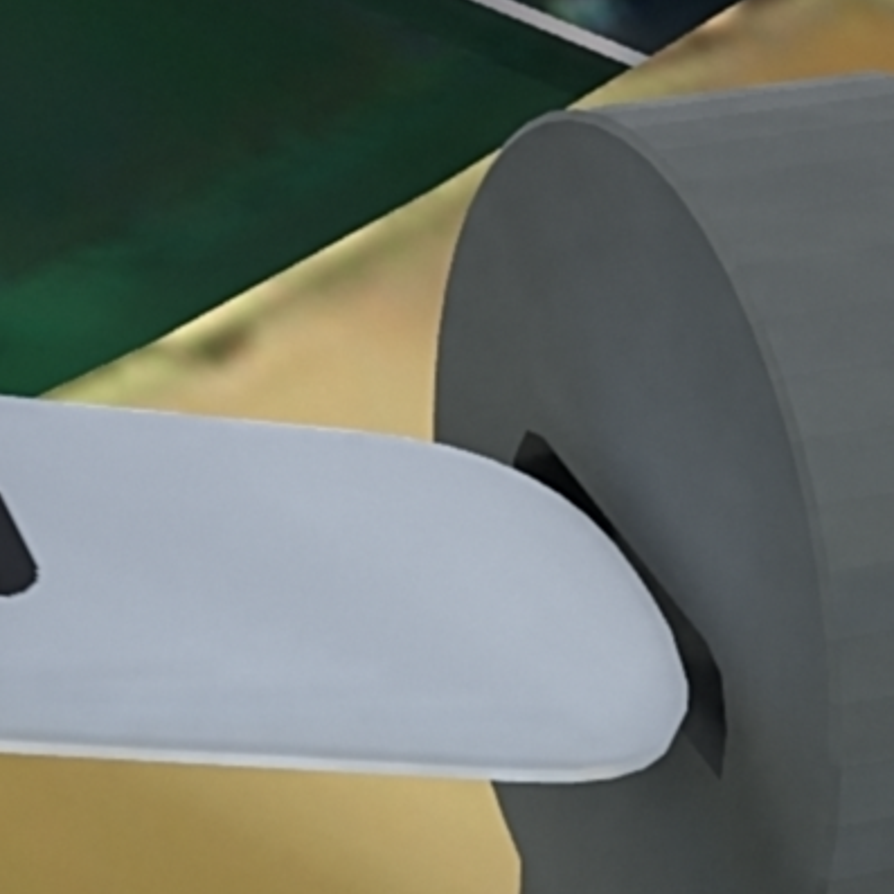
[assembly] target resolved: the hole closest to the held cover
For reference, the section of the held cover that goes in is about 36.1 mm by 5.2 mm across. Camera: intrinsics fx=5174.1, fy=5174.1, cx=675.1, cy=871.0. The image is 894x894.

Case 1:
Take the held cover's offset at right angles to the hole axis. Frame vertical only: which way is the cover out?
Toward the bottom
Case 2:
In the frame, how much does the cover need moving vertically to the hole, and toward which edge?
2 mm, toward the top edge
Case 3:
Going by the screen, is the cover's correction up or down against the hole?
The correction is up on the screen.
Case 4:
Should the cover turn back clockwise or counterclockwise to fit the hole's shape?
counterclockwise
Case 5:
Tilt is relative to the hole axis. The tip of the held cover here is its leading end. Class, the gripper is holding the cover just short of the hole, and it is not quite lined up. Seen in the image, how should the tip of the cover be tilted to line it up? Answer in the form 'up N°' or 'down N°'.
up 12°
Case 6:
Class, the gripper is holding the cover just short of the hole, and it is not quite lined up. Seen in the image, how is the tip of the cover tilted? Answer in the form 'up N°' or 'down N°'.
down 12°
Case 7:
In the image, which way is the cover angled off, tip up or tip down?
Tip down
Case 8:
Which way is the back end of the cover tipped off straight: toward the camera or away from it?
The back end is tipped toward the camera.
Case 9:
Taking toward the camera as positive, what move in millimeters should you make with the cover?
-9 mm
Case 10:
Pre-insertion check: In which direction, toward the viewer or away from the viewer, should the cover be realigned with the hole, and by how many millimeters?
Away from the viewer, 9 mm
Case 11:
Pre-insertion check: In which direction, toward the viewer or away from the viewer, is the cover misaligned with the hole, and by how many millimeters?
Toward the viewer, 9 mm
